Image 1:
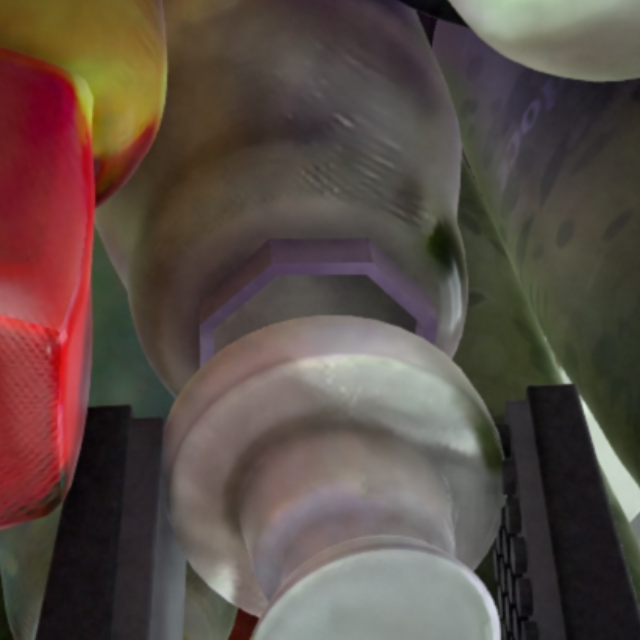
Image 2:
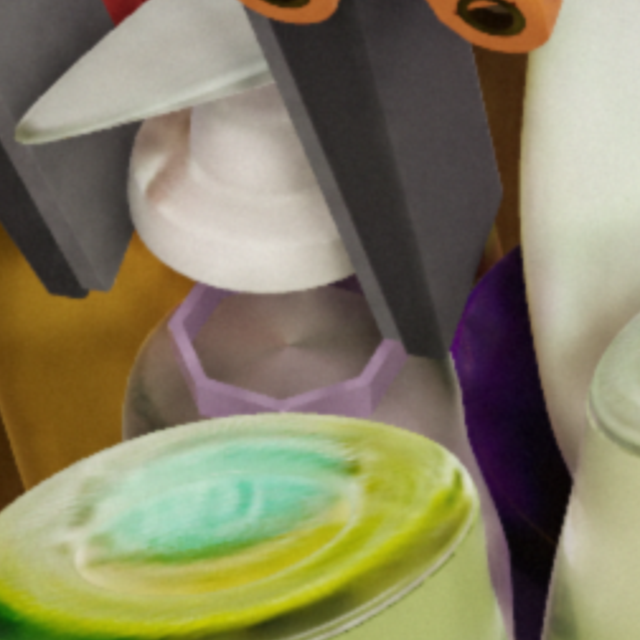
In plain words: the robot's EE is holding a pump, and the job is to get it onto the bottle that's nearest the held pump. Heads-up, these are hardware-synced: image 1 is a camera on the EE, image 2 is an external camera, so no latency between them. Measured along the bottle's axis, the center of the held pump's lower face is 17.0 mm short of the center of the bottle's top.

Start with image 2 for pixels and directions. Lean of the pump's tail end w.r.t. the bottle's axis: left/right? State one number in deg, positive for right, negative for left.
1

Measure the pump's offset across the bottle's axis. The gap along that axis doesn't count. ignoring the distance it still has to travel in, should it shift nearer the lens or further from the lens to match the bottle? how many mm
nearer the lens, 1.7 mm

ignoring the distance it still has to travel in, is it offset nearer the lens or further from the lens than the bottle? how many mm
further from the lens, 1.7 mm

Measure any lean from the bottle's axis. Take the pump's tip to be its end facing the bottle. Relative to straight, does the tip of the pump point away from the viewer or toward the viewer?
toward
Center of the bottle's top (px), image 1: (318, 364)
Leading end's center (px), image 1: (325, 453)
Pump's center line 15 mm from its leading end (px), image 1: (340, 556)
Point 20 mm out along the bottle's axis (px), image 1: (336, 486)
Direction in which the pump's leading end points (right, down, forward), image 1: [-0.08, -0.47, 0.88]
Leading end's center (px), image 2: (275, 200)
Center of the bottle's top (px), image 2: (288, 323)
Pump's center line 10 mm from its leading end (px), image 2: (268, 127)
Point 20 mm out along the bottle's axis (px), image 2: (273, 190)
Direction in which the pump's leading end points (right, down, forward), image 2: [0.07, 0.67, 0.74]
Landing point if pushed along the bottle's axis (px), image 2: (288, 312)
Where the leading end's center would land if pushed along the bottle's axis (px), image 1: (311, 352)
